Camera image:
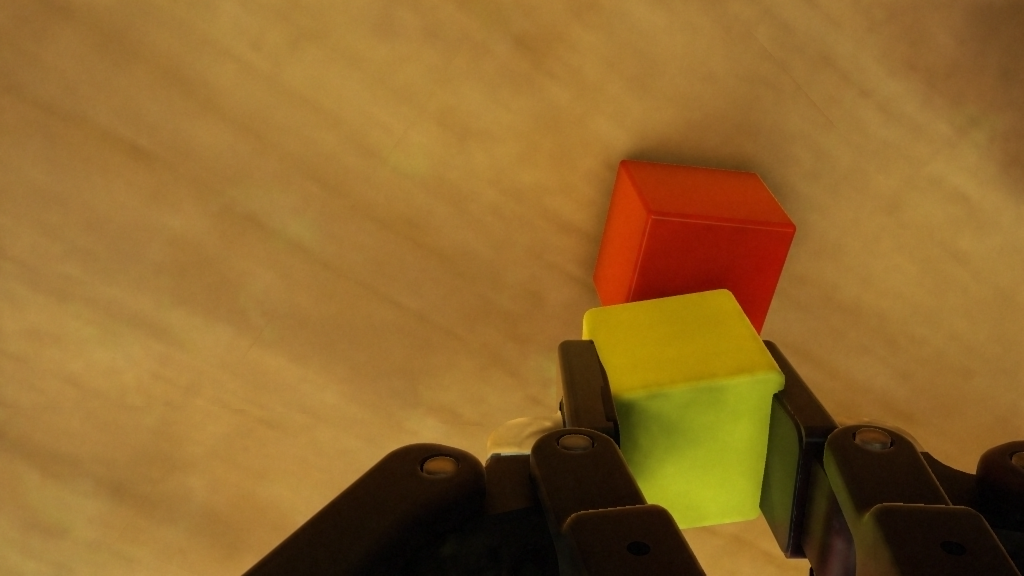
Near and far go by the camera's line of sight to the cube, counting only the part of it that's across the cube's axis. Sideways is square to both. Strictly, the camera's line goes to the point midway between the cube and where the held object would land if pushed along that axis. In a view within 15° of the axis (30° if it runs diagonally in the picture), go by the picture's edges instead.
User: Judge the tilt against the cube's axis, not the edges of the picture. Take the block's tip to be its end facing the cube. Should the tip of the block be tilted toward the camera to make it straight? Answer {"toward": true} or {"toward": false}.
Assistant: {"toward": true}

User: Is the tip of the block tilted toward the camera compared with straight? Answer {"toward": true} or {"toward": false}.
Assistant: {"toward": false}

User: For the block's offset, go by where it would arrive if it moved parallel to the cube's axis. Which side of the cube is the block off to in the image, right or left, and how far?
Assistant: Left, 16.3 mm
